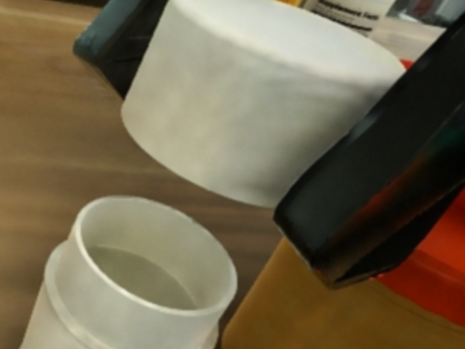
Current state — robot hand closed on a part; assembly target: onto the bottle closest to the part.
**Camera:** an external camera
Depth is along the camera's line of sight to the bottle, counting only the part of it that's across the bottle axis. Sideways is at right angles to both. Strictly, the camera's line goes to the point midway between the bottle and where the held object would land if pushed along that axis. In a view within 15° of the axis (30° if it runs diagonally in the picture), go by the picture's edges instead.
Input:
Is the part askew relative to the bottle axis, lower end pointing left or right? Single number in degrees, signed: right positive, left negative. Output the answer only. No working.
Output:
0
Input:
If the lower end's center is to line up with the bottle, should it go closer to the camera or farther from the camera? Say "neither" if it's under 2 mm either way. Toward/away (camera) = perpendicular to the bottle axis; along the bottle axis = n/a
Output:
closer
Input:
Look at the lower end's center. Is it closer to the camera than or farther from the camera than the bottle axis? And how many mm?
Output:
3.0 mm farther
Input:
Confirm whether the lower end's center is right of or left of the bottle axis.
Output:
right
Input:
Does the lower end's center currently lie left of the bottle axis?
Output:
no
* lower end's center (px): (221, 142)
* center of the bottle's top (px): (155, 248)
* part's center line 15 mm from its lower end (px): (268, 55)
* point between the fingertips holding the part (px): (186, 160)
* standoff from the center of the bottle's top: 22.1 mm
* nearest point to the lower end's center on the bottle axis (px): (209, 145)
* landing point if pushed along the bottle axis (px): (167, 243)
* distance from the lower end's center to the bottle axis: 3.3 mm
